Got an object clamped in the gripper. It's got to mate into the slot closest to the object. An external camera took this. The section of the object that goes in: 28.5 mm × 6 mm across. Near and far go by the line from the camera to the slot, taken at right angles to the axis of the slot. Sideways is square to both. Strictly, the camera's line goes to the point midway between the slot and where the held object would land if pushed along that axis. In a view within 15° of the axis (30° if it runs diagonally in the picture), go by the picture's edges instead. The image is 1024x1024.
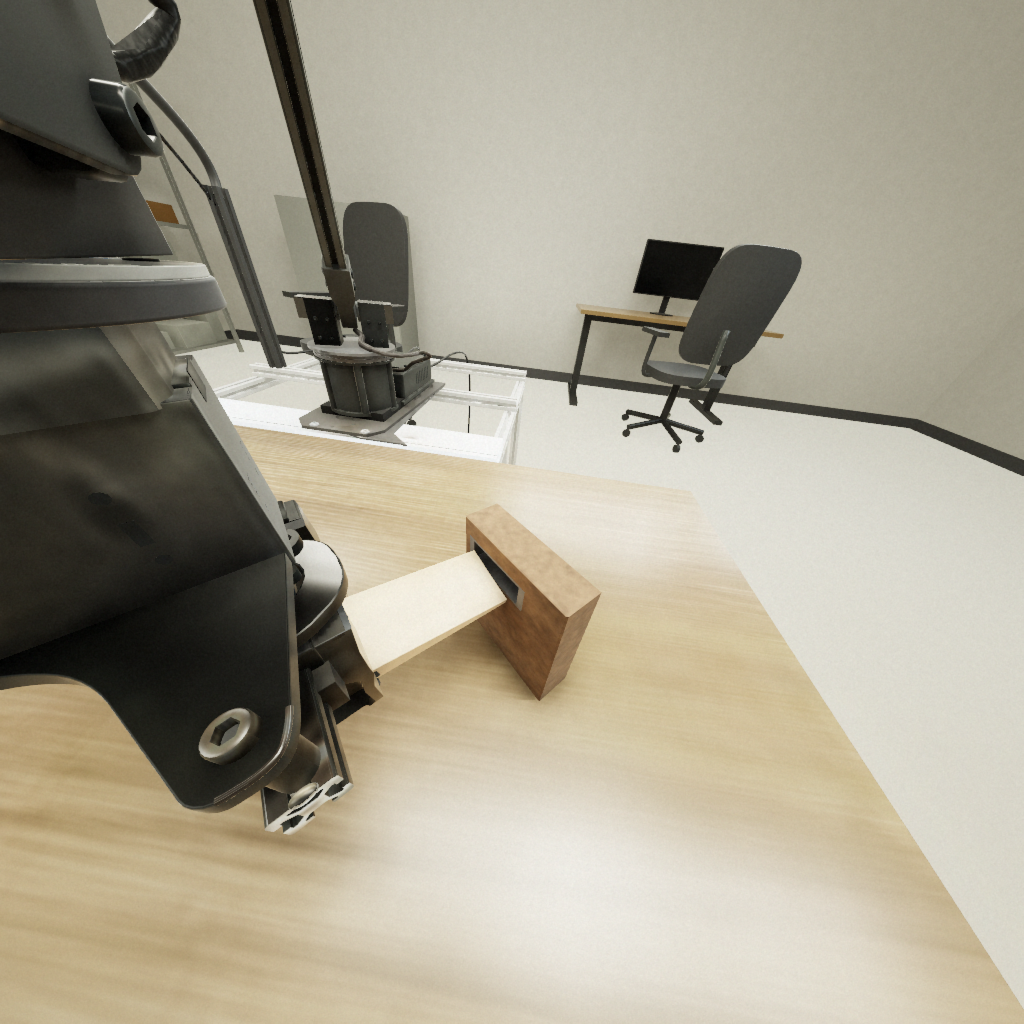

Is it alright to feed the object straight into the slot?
Not yet. Swing the object's rear end 2 degrees toward the bottom of the picture and 2 degrees away from the viewer, pivoting on its leading end. Roll it 16 degrees anticlockwise, as seen from its rear end. Move the object 5 mm toward the viewer. Then push it straight in.
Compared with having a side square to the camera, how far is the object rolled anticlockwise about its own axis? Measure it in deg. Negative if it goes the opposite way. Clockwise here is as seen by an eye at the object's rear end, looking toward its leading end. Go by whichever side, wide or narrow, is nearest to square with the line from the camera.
19
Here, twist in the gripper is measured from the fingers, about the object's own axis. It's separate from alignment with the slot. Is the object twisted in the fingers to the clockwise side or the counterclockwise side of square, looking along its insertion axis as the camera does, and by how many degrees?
the clockwise side, 16 degrees
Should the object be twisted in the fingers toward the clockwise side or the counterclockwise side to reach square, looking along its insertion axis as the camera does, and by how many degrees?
the counterclockwise side, 16 degrees
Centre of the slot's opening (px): [494, 571]
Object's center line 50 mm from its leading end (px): [381, 627]
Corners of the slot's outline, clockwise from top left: [474, 540], [518, 587], [516, 604], [474, 557]
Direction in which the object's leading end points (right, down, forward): [0.78, -0.28, 0.56]
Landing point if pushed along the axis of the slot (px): [491, 574]
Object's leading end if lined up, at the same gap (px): [493, 571]
